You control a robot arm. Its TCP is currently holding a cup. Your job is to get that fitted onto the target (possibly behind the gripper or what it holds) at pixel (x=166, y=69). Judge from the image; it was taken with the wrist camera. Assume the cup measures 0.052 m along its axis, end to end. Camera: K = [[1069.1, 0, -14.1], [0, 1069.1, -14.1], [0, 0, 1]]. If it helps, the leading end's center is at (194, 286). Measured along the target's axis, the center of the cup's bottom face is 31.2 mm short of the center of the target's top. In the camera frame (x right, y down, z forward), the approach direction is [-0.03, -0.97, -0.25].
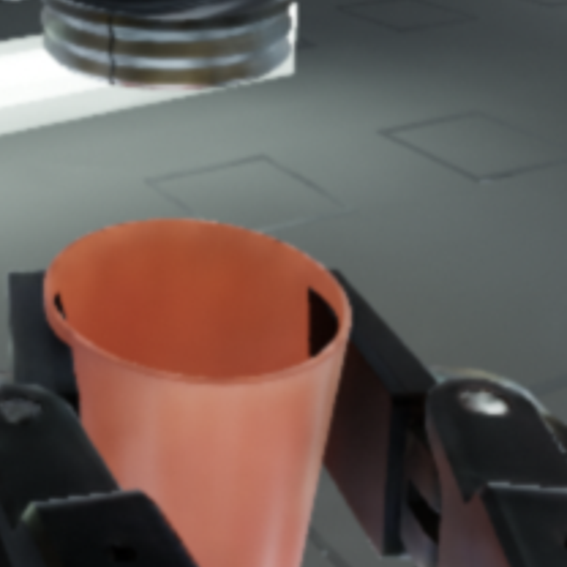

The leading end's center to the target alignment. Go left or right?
Left
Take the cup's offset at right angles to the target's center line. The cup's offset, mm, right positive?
4 mm
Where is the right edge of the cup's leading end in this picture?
(353, 299)
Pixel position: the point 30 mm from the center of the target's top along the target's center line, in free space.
(163, 283)
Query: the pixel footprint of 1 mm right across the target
8.0
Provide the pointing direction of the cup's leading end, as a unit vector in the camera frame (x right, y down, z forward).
[-0.01, -0.97, -0.25]
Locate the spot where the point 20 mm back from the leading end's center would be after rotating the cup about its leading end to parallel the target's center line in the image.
(191, 415)
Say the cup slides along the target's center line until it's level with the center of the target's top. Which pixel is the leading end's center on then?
(199, 65)
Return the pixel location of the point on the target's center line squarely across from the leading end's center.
(163, 291)
